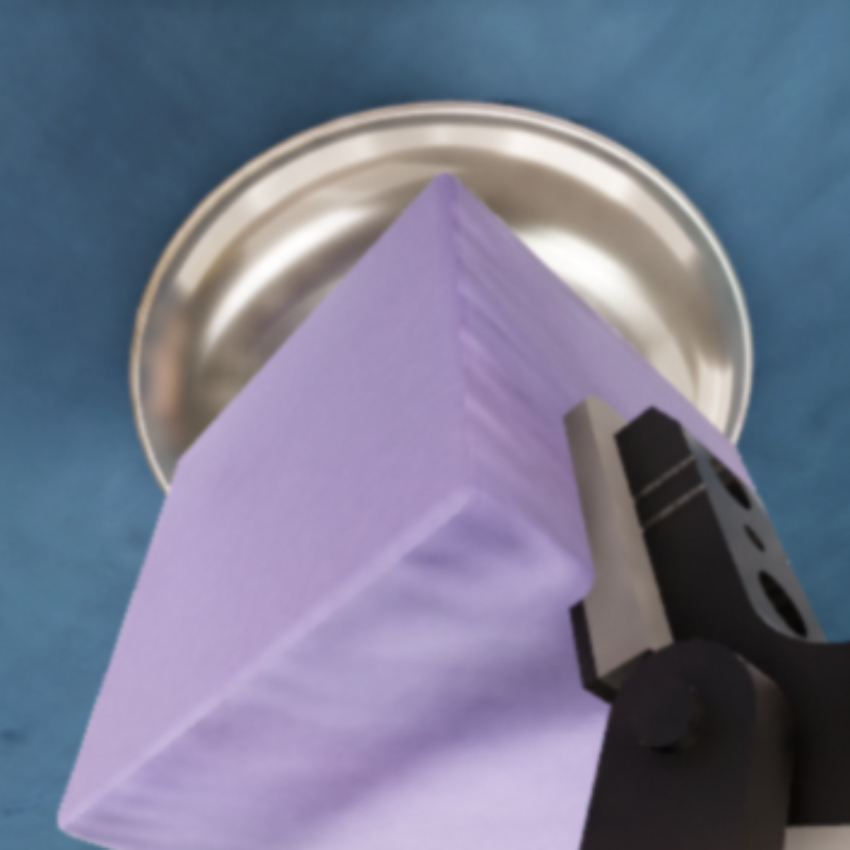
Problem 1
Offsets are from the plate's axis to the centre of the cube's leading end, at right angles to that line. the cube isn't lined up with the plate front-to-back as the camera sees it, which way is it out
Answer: forward, toward the camera
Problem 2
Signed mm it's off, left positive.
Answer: -2.3 mm
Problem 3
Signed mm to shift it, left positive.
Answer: 2.3 mm
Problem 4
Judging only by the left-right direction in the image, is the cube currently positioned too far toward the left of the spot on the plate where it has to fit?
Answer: No
